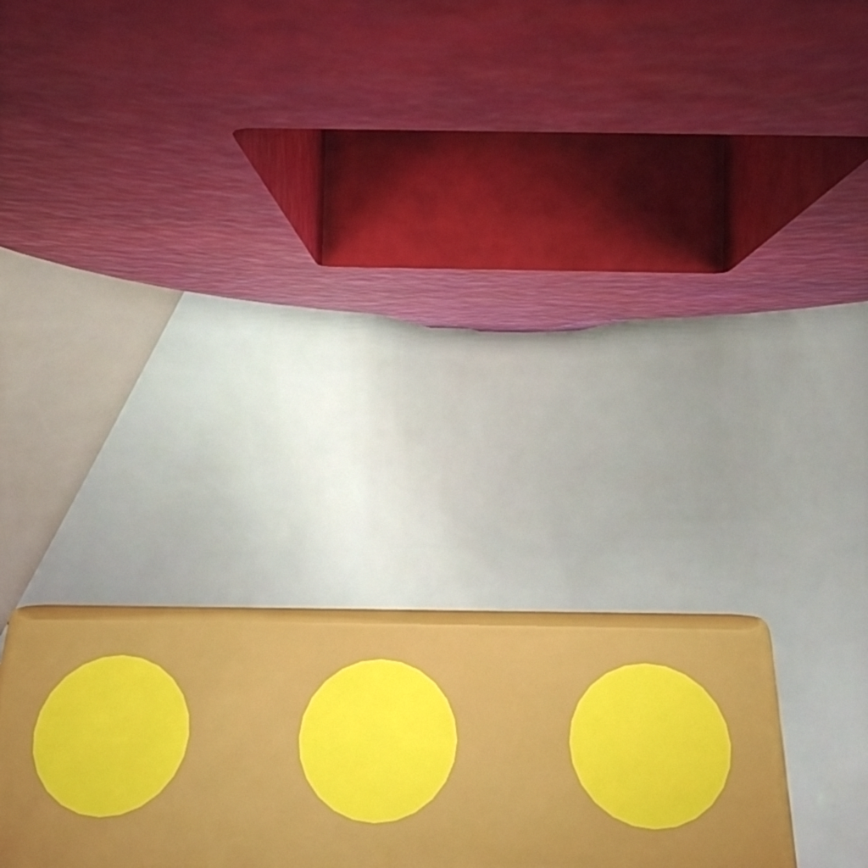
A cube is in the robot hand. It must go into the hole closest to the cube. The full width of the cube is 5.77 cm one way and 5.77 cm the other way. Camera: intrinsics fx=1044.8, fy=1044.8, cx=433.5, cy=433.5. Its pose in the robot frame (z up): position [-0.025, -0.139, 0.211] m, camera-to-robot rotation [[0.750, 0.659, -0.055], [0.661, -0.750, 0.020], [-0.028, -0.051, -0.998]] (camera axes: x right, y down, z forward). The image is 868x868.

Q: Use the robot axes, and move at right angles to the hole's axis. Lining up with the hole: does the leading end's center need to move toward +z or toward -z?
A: -z
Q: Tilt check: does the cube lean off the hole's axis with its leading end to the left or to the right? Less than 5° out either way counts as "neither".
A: neither
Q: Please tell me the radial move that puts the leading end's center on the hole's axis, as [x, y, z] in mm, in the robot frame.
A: [9.9, 8.3, -15.2]
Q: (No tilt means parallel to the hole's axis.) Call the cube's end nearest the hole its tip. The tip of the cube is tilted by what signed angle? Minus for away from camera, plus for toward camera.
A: -21°
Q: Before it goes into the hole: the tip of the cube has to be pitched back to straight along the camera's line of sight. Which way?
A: Toward the lens
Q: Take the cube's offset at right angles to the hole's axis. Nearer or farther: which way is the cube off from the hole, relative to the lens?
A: Nearer
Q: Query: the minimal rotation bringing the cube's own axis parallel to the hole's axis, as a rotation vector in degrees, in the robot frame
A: [16, 13, -1]
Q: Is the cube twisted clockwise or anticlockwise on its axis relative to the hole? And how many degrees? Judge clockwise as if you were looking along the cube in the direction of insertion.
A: 1° anticlockwise
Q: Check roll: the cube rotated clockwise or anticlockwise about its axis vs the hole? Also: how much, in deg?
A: 1° anticlockwise
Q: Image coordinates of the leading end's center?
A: (406, 677)
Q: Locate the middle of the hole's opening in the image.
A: (535, 217)
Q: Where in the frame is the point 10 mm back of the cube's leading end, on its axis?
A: (402, 782)
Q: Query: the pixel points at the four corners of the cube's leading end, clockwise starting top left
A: (4, 597), (774, 608), (651, 725), (191, 717)
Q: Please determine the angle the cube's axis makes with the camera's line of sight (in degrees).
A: 79
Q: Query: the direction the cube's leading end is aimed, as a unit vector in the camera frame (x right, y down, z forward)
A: [0.02, -0.91, 0.40]
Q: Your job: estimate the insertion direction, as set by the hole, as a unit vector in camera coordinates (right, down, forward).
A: [0.02, -1.00, 0.05]
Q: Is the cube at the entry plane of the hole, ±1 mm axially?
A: No
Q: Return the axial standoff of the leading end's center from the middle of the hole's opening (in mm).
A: 50.5
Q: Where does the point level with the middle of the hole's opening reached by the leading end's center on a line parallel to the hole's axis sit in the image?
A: (418, 177)
